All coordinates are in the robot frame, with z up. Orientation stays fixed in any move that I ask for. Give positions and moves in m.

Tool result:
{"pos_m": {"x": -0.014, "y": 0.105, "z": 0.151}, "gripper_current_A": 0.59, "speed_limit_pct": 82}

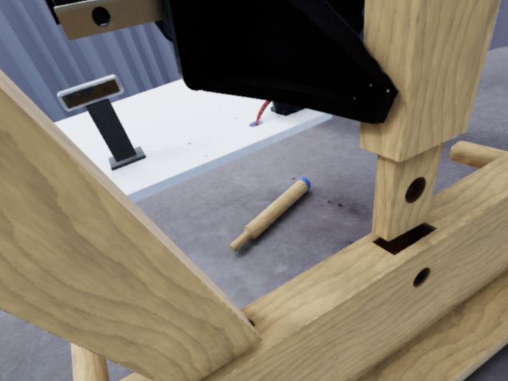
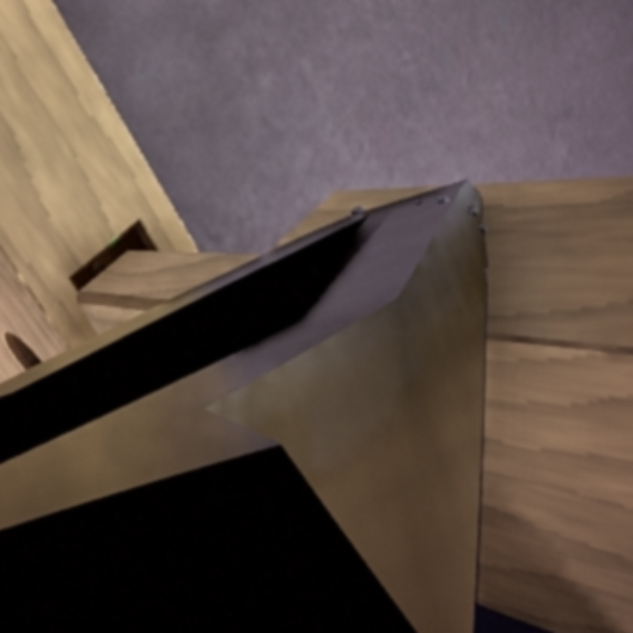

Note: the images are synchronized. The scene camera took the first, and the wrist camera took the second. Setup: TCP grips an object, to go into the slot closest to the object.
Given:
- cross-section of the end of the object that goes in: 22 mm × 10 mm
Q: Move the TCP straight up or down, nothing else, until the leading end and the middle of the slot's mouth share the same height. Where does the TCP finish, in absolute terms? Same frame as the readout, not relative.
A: {"x": -0.014, "y": 0.105, "z": 0.149}
